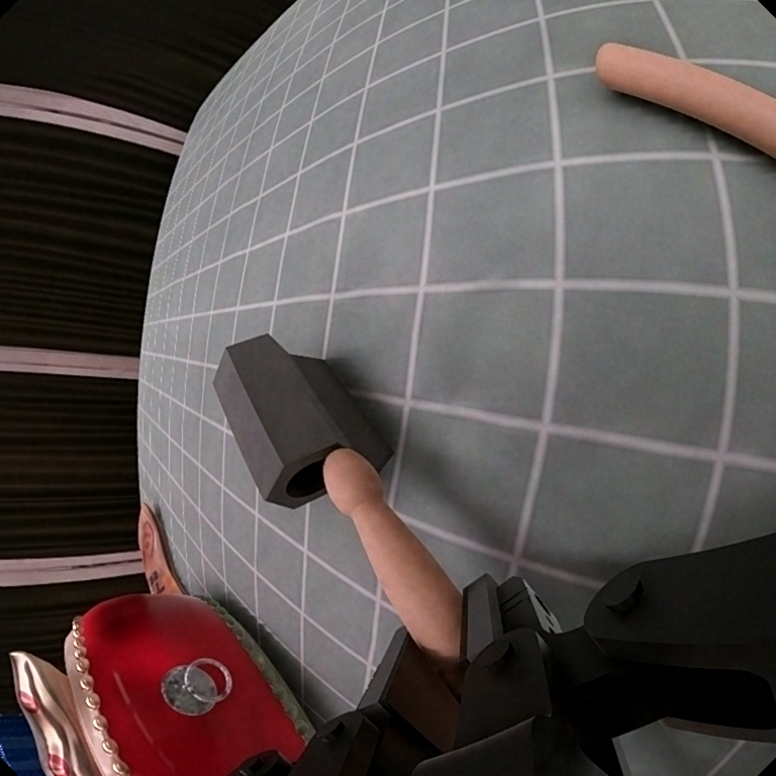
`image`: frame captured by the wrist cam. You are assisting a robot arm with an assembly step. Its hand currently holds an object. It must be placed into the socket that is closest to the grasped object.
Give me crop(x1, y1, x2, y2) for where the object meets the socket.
crop(230, 350, 490, 610)
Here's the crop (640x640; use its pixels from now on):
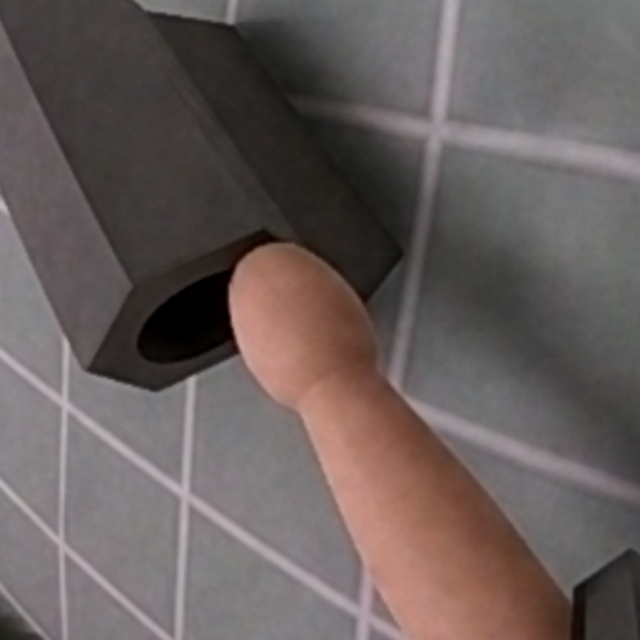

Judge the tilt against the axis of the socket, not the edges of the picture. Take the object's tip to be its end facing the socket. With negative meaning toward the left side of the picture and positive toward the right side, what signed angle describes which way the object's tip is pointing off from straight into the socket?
+3.0°

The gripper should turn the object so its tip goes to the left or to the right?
So the tip goes to the left.

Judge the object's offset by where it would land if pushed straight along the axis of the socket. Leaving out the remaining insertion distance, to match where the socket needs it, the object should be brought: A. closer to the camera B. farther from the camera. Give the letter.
B

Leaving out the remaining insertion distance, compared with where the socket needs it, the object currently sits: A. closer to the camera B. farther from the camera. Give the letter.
A

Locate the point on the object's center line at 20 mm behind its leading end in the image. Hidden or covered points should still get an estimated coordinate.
(346, 403)

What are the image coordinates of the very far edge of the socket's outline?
(224, 343)

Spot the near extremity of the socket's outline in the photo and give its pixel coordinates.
(182, 288)

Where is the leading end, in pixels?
(259, 257)

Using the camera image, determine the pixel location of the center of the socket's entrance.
(205, 318)

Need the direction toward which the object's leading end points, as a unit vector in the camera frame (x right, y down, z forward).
[-0.51, -0.68, 0.53]

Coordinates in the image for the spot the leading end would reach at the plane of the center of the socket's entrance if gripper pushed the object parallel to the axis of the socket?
(254, 249)

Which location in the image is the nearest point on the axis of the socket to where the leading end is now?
(209, 325)
